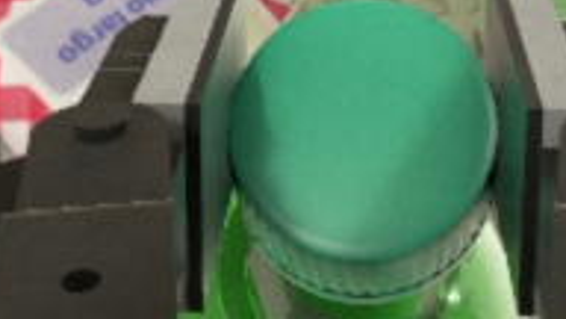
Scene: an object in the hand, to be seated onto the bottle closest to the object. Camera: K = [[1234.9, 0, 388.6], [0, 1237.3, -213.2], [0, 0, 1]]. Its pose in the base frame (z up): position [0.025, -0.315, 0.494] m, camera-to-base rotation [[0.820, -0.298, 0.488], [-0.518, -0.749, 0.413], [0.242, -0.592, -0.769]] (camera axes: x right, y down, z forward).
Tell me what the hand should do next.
Swing the object's rear end 14° right and 3° up in the image, pivoting on its bottom. Shift the object 2 mm right and 5 mm down in the image. Then push it straight on.

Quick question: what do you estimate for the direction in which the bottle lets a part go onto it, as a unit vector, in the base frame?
[0.00, 0.00, -1.00]

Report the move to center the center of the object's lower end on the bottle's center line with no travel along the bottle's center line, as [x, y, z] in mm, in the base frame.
[-1.0, -5.6, 0.0]

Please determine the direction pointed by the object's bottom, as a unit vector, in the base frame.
[0.23, -0.09, -0.97]

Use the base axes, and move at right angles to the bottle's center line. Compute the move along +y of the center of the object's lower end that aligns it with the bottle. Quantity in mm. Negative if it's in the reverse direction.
-6

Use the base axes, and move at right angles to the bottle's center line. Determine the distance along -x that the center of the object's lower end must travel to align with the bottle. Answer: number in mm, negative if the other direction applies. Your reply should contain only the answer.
1

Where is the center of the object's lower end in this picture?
(366,166)

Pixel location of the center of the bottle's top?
(368,233)

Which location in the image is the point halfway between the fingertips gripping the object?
(366,75)

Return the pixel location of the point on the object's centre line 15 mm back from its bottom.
(363,122)

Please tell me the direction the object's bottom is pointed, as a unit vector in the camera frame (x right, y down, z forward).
[0.01, 0.57, 0.82]

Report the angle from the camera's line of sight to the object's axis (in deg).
18°

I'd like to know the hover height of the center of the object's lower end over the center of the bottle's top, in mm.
8 mm

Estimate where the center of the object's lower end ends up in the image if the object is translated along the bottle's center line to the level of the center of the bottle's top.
(351,189)
